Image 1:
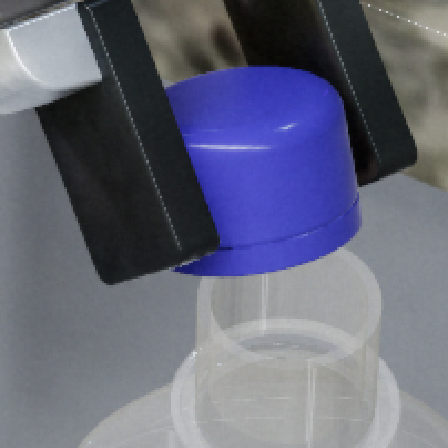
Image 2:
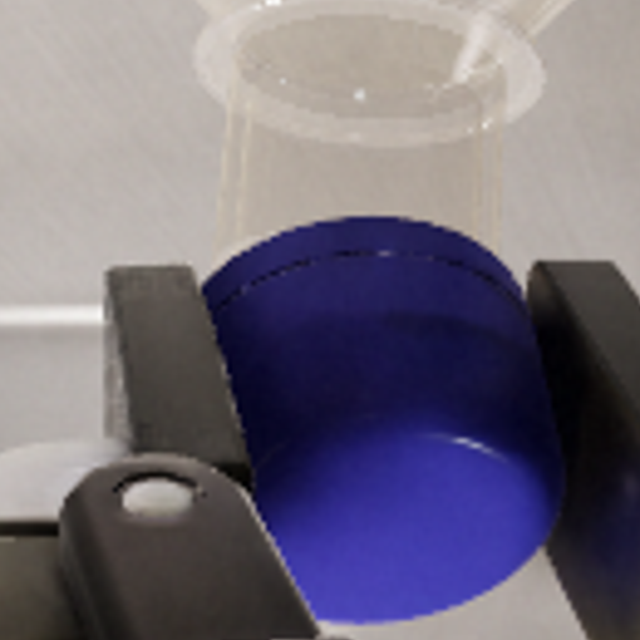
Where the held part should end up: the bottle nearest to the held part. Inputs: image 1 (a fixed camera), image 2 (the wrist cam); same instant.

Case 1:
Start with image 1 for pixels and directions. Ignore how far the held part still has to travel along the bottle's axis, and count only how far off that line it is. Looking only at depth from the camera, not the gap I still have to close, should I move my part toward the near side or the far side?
Toward the near side.

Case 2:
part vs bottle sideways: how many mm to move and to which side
5 mm, right

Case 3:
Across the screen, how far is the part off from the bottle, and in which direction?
5 mm to the left

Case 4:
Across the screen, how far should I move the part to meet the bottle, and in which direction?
5 mm to the right

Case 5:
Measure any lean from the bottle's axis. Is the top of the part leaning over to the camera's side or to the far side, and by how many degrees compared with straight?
To the far side, 24 degrees.

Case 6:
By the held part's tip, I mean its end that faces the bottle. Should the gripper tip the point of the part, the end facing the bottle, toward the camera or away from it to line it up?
Away from it

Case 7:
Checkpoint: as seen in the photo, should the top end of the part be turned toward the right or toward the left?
right

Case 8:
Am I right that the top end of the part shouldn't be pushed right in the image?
No
